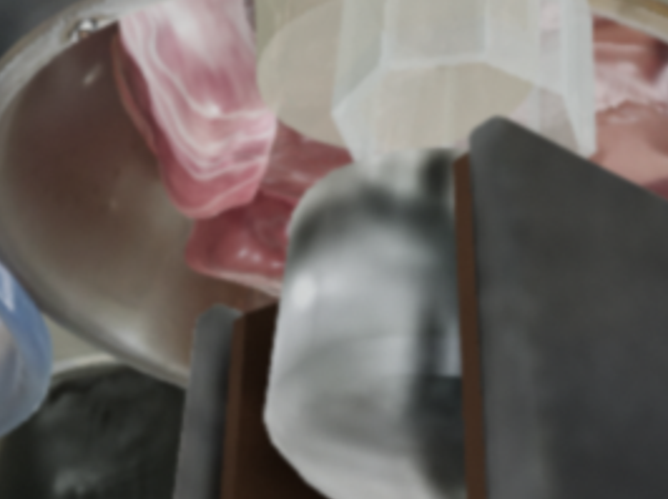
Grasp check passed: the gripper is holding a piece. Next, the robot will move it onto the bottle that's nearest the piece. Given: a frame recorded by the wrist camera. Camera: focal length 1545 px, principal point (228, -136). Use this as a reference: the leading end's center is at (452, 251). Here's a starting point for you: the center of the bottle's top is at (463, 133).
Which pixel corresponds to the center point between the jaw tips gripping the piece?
(450, 284)

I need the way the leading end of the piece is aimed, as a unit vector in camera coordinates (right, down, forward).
[0.14, -0.66, 0.73]

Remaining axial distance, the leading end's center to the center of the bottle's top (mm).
10.1 mm

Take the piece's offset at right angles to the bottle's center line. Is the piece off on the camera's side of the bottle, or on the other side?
the other side

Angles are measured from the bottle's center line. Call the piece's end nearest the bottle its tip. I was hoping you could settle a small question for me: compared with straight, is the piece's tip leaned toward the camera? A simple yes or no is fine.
No

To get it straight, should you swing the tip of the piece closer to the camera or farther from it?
closer

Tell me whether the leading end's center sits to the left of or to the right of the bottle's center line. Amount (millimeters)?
0.5 mm left

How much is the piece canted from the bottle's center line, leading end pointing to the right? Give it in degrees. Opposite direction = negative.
0.0
